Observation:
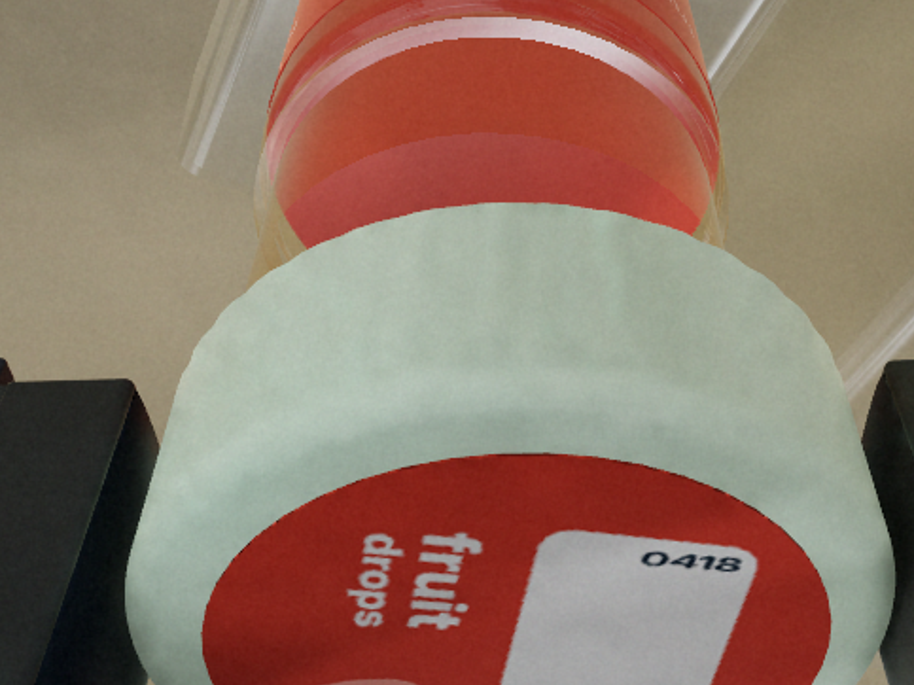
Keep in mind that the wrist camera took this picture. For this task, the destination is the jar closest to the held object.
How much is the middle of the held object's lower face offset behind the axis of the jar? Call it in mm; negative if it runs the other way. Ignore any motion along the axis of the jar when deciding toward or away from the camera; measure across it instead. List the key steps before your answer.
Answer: Leading end at [515, 465], jar at [492, 338]
Gap along the axis ≈ 18.1 mm
Pushed straight on, it lands at [516, 318]
Its miss has a component of 20.8 px toward the viewer
Scale that way ≈ 7.57 px/mm
Offset = 20.8 / 7.57 = 2.7 mm
=> -2.7

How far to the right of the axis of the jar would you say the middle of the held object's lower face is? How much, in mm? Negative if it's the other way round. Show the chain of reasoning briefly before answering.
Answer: Leading end at [515, 465], jar at [492, 338]
Gap along the axis ≈ 18.1 mm
Pushed straight on, it lands at [516, 318]
Its miss has a component of 22.9 px to the right
Scale that way ≈ 10.39 px/mm
Offset = 22.9 / 10.39 = 2.2 mm
=> 2.2
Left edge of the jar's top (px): [243, 334]
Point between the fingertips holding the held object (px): [515, 370]
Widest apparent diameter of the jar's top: 491 px
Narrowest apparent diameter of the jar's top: 359 px
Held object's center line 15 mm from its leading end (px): [516, 622]
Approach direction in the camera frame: [-0.03, -0.65, 0.76]
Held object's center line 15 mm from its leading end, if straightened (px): [514, 623]
